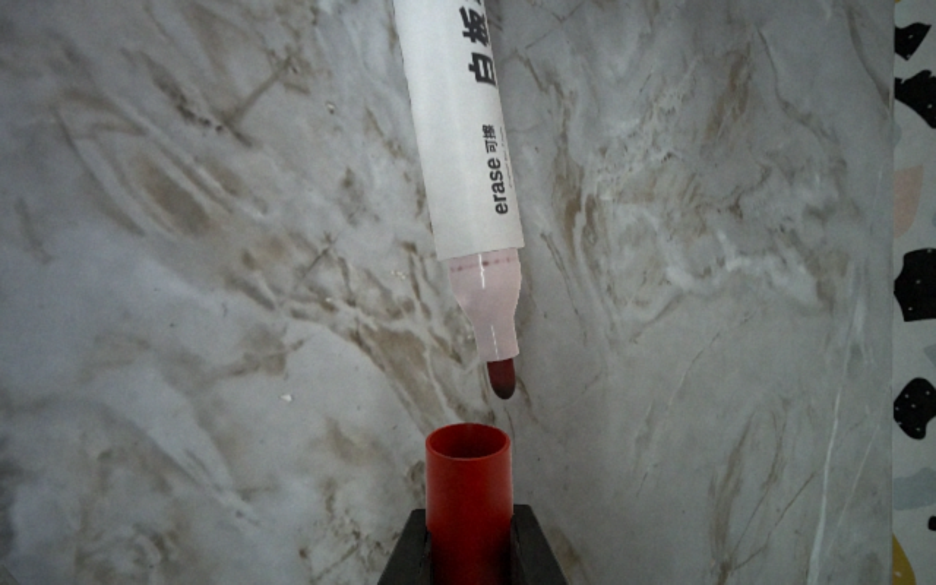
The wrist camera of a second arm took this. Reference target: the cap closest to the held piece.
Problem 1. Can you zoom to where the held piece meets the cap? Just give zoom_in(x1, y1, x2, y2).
zoom_in(360, 210, 670, 520)
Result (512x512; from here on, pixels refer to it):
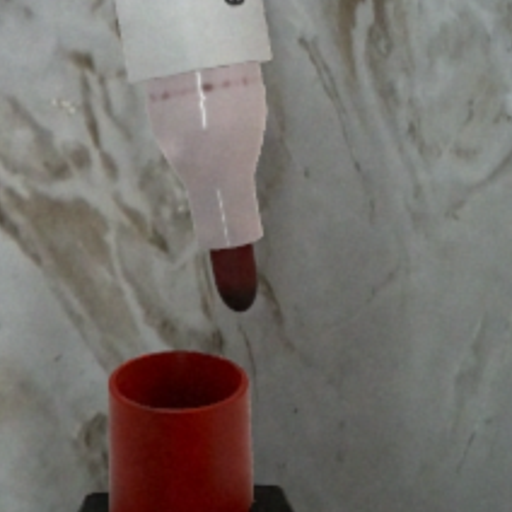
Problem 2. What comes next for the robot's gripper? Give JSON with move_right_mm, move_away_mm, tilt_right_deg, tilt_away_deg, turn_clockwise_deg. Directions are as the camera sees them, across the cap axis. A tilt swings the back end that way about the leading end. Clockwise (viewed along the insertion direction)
{"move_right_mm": -7.0, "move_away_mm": -0.7, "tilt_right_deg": 9, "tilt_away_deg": -5, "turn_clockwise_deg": 0}
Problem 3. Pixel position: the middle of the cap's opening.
[178, 378]
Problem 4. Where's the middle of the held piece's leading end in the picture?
[241, 312]
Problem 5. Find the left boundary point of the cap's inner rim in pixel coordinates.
[117, 378]
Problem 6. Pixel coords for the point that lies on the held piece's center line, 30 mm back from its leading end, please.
[195, 40]
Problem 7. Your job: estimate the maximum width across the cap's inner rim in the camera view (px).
122 px
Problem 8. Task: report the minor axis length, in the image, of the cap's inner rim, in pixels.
55 px
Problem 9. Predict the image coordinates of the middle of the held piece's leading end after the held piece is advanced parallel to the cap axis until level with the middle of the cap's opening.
[242, 375]
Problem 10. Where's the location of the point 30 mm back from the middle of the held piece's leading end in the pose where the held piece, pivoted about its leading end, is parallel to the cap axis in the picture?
[241, 35]
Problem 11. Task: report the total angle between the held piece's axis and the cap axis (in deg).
10 deg
